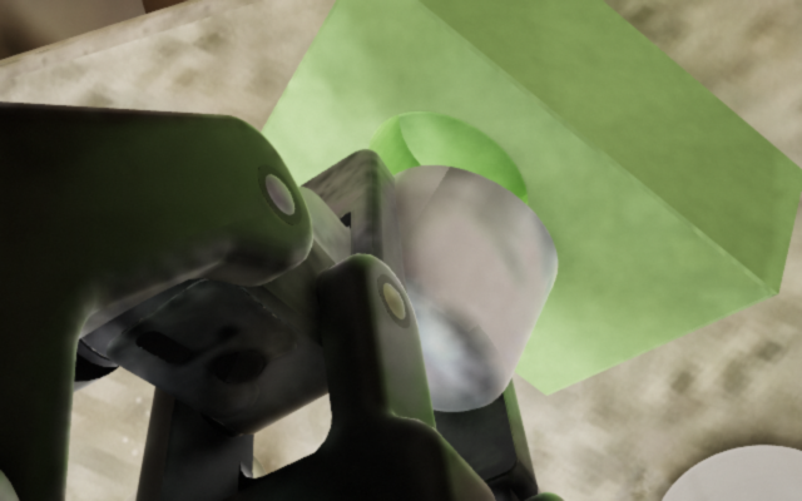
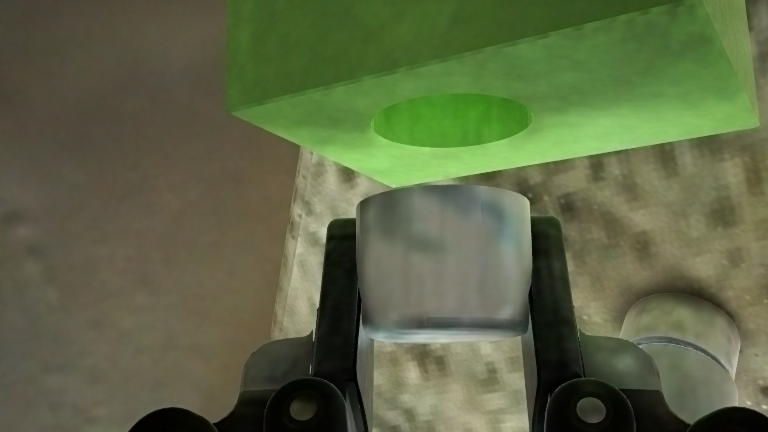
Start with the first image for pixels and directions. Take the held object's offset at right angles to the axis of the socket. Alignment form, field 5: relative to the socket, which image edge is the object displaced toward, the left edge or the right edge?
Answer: Right edge
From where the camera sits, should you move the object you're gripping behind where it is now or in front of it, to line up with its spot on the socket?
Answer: Behind
